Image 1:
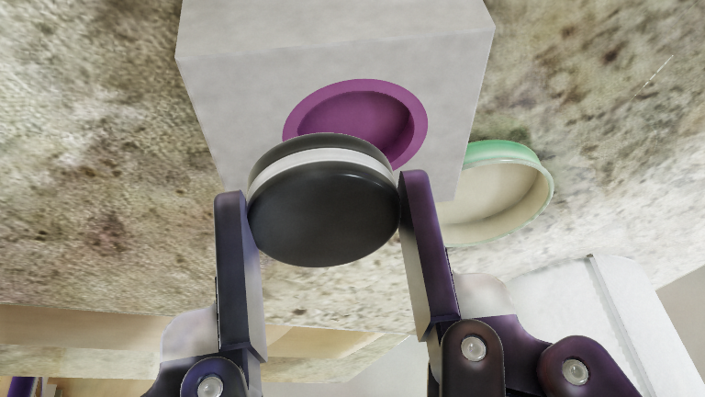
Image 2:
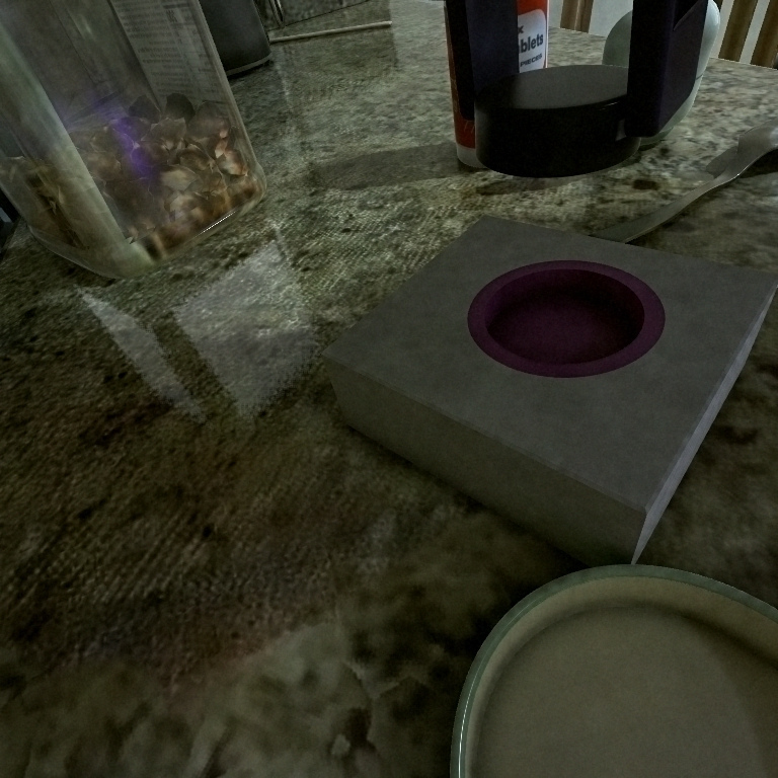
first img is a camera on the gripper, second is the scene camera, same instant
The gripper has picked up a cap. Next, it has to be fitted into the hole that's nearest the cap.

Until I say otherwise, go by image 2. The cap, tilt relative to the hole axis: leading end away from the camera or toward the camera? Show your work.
Leading end at x=554, y=148
10 mm back along its center line: x=557, y=105
If it were straight, that would be at x=556, y=105
The difference has a component of 0.8 px away from the camera
At about 1.47 px/mm, that's 0.8 / 1.47 = 0.5 mm
Its tail end leans asin(0.5 / 10) = 3° that way, so its leading end points toward the camera
So: Toward
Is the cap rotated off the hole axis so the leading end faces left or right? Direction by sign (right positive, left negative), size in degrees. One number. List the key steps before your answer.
Leading end at x=554, y=148
10 mm back along its center line: x=557, y=105
If it were straight, that would be at x=556, y=105
The difference has a component of 1.5 px right
At about 4.34 px/mm, that's 1.5 / 4.34 = 0.3 mm
Its tail end leans asin(0.3 / 10) = 2° that way, so its leading end points left
So: -2
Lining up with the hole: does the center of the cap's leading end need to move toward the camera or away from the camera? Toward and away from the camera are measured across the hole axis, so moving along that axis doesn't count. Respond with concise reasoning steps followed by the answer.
Image 2: leading end at x=554, y=148, hole at x=560, y=311
Image 1: leading end at x=321, y=186, hole at x=355, y=136
Let g be the gap along the axis, d the offset away from image 2's camera, and s the offset to the right in image 2
s ≈ -3.9 mm
In image 2 it looks 41.7 mm out along the axis: 0.79 g + 0.62 d + 0.01 s = 41.7
In image 1 it looks 11.5 mm out along the axis: 0.73 g - 0.64 d - 0.24 s = 11.5
Solving: g = 34.7 mm, d = 23.1 mm
So: Toward
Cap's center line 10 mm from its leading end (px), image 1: x=324, y=214
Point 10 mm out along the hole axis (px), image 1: x=359, y=158
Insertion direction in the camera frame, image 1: [-0.12, -0.80, 0.59]
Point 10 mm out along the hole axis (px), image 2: x=562, y=281
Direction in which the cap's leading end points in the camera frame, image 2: [0.14, 0.72, 0.68]
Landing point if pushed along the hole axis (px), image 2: x=549, y=264
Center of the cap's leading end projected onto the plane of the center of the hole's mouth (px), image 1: x=311, y=99
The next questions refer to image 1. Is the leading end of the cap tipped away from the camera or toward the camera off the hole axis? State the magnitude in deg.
Away, 4°
